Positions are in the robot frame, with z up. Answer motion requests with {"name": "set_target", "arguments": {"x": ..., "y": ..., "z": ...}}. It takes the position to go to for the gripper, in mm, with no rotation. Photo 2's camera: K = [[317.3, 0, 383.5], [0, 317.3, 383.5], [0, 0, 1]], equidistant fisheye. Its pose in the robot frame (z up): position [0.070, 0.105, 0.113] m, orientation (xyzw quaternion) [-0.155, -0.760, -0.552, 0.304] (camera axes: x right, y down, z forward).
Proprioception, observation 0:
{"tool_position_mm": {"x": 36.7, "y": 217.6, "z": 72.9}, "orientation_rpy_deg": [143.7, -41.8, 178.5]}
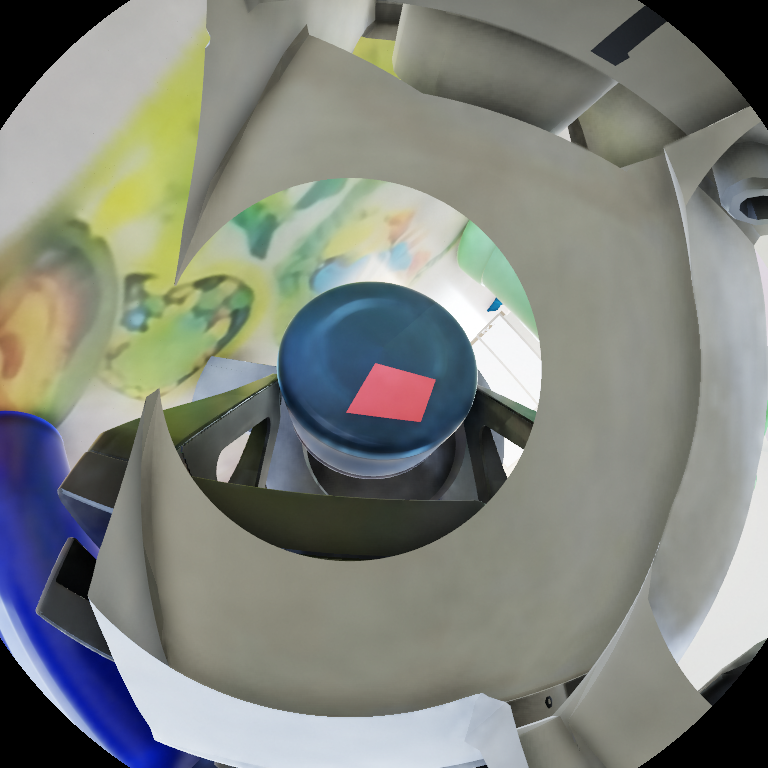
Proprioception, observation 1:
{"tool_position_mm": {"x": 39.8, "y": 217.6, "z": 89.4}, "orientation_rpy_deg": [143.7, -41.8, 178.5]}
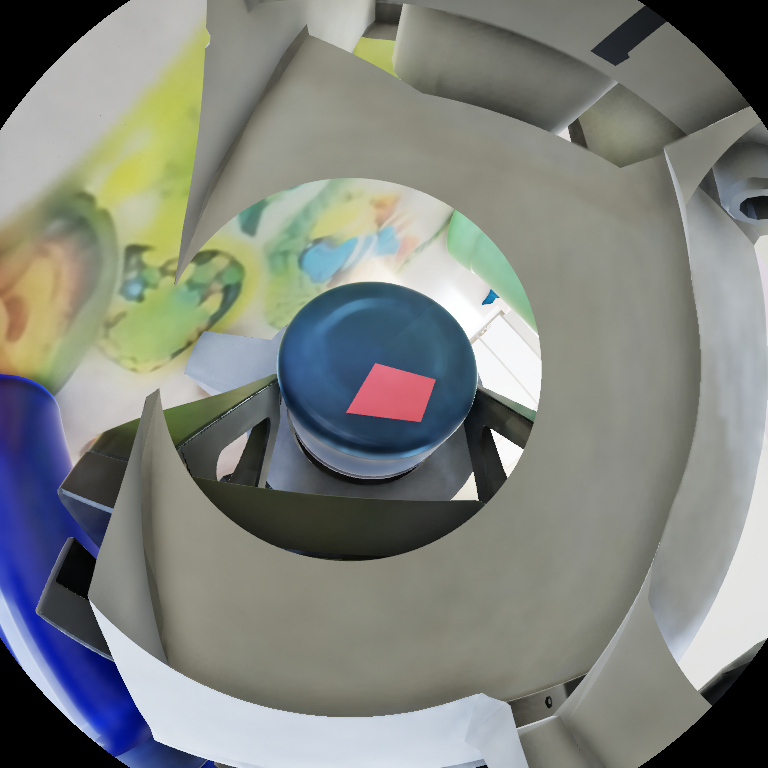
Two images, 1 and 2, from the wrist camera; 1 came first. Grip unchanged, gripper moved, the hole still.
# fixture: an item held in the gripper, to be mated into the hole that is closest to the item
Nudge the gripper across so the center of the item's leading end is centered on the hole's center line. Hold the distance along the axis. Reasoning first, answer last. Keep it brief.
Now at {"x": 39.8, "y": 217.6, "z": 89.4}
Move by {"x": -0.1, "y": 0.0, "z": -0.8}
x: 39.8 - 0.1 = 39.7
y: 217.6 + 0.0 = 217.6
z: 89.4 - 0.8 = 88.6
Final answer: {"name": "set_target", "arguments": {"x": 39.7, "y": 217.6, "z": 88.6}}

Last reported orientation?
[143.7, -41.8, 178.5]

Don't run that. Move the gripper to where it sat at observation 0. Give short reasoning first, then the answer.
Now at {"x": 39.8, "y": 217.6, "z": 89.4}
Move by {"x": -3.1, "y": 0.0, "z": -16.5}
x: 39.8 - 3.1 = 36.7
y: 217.6 + 0.0 = 217.6
z: 89.4 - 16.5 = 72.9
Final answer: {"name": "set_target", "arguments": {"x": 36.7, "y": 217.6, "z": 72.9}}
